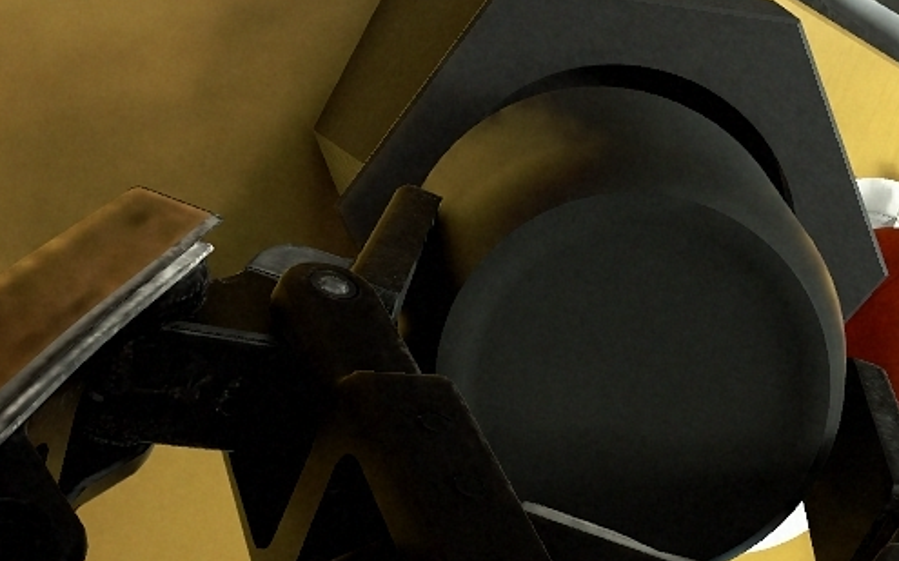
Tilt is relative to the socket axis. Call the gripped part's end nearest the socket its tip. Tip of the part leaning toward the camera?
No

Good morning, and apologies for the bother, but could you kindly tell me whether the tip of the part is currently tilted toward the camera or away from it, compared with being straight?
Away

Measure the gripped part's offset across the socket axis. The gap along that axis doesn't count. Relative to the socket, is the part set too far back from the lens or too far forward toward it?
Too far forward toward the lens, 0.7 mm.

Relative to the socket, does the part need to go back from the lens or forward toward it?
Back from the lens, 0.7 mm.

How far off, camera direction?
0.7 mm too close to the camera.

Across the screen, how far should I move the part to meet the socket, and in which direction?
3.9 mm to the right

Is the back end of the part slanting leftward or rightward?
It slants rightward.
